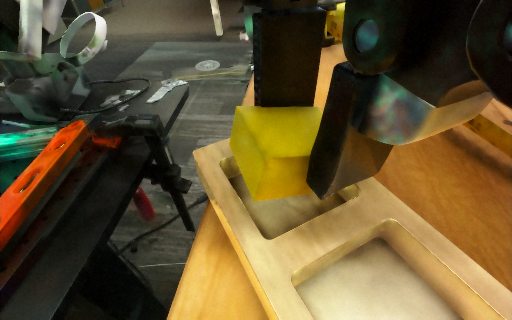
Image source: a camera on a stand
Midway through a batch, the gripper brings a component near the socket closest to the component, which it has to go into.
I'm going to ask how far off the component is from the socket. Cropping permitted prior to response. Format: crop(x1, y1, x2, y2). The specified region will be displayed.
crop(120, 10, 430, 320)
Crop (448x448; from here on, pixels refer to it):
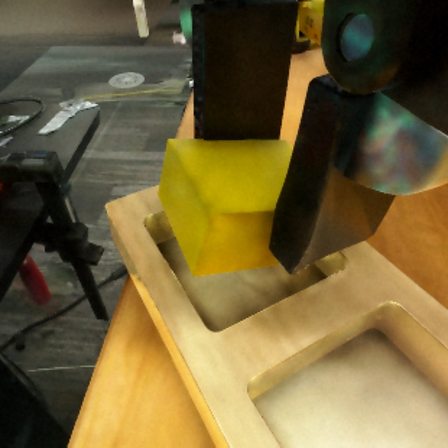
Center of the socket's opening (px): [239, 240]
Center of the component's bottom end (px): [236, 226]
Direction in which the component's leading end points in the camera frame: [-0.19, 0.78, 0.60]
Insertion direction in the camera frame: [0.05, 0.72, 0.69]
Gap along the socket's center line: 7 mm
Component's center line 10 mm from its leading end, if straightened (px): [237, 194]
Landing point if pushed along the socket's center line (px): [235, 245]
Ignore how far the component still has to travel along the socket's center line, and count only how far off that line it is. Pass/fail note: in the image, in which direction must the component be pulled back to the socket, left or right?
Right
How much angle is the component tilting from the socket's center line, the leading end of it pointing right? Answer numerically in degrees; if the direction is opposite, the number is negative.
-13
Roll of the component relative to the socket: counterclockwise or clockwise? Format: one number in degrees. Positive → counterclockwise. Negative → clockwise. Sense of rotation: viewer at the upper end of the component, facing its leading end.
-8
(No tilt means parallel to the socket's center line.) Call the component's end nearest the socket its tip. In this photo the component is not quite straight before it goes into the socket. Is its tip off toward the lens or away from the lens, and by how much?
Toward the lens, 8°
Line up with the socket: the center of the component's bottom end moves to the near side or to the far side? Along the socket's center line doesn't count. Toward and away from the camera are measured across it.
Far side
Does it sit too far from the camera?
No.
